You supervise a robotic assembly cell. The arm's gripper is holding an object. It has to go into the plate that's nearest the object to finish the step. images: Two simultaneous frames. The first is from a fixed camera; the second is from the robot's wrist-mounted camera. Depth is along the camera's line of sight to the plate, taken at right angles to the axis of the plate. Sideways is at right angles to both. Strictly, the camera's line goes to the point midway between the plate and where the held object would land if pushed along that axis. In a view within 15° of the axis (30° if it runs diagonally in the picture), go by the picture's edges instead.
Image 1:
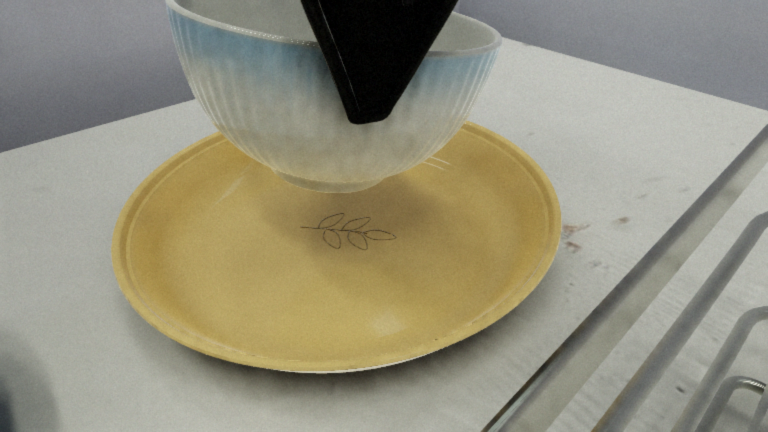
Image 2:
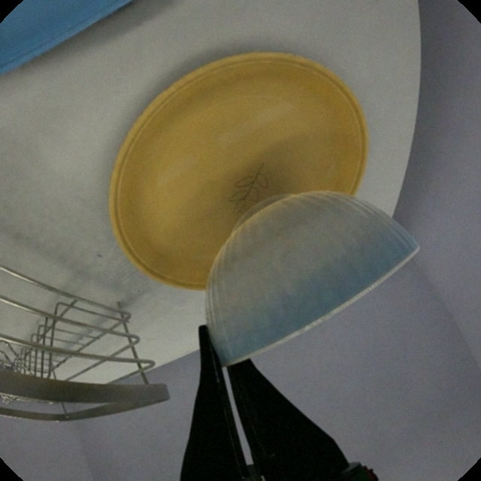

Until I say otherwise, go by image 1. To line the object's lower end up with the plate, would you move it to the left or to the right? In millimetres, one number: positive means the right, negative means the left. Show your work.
Leading end at [328, 166], plate at [340, 191]
Gap along the axis ≈ 18.2 mm
Pushed straight in, it lands at [332, 201]
Its miss has a component of 9.1 px to the left
Scale that way ≈ 2.21 px/mm
Offset = 9.1 / 2.21 = 4.1 mm
Answer: 4.1

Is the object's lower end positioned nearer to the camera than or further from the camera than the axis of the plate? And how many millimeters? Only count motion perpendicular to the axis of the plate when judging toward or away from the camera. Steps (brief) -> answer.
Image 1: leading end at [328, 166], plate at [340, 191]
Image 2: leading end at [267, 221], plate at [263, 207]
Let g be the gap along the axis, d the offset away from image 1's camera, and s the offset to the right in image 1
s ≈ -4.1 mm
In image 1 it looks 11.1 mm out along the axis: 0.84 g + 0.54 d + 0.01 s = 11.1
In image 2 it looks -3.4 mm across the axis (right is positive): 0.78 d - 0.63 s = -3.4
Solving: g = 18.2 mm, d = -7.7 mm
Answer: Nearer, 7.7 mm

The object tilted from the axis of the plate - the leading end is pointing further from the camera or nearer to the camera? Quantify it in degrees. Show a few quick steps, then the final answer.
If it were straight, the object would be seen about 60° from end-on
It's seen about 65° from end-on
Its tail end leans 65 - 60 = 5° further from the camera, so its leading end points nearer to the camera
Answer: Nearer, 5 degrees

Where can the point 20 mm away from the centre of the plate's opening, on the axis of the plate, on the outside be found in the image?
[336, 153]

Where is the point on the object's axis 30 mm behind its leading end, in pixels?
[334, 98]

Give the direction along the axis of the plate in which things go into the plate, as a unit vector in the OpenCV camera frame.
[0.03, 0.81, 0.59]

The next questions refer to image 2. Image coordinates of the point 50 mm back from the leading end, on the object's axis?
[311, 294]

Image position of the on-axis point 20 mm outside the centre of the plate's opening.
[277, 226]

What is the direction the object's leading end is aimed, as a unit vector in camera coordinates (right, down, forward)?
[-0.42, -0.79, 0.44]

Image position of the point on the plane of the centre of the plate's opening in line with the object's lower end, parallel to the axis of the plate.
[254, 203]
